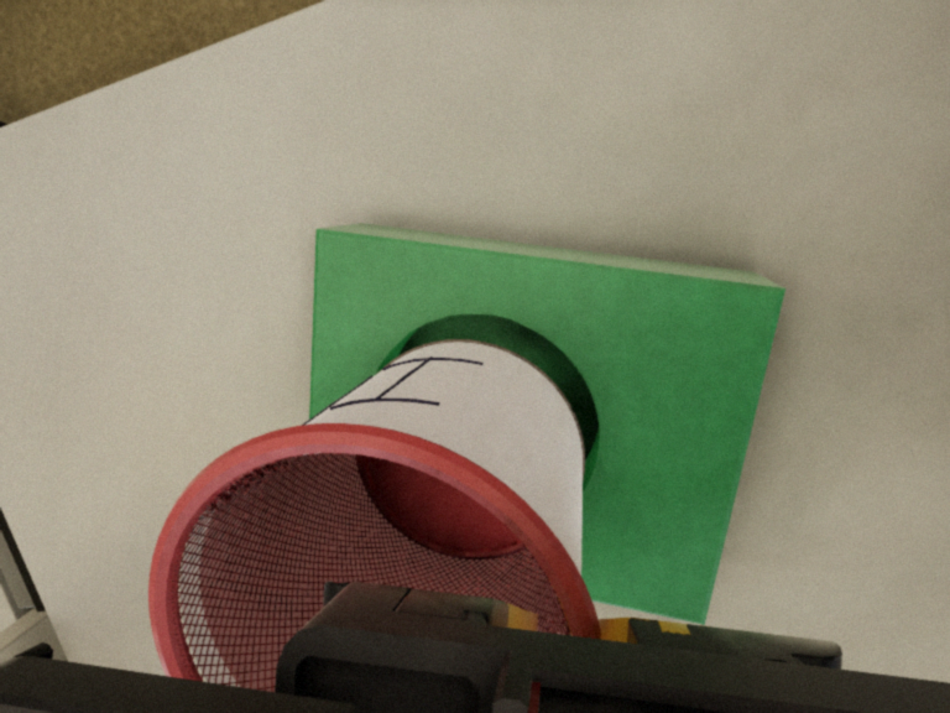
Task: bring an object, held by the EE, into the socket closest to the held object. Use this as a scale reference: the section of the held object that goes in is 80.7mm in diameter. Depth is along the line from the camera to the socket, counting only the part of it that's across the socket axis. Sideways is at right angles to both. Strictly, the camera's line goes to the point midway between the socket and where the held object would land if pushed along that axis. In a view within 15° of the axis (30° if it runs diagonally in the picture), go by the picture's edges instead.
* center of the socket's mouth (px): (477, 432)
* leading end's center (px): (465, 452)
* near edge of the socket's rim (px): (532, 328)
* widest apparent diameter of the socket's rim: 239 px
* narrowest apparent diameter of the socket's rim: 218 px
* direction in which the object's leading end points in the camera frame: [0.20, -0.25, 0.95]
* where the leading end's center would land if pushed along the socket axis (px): (471, 441)
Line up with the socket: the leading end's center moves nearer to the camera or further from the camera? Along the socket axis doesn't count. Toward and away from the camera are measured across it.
nearer
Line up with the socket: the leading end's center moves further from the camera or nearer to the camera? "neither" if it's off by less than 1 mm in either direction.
nearer
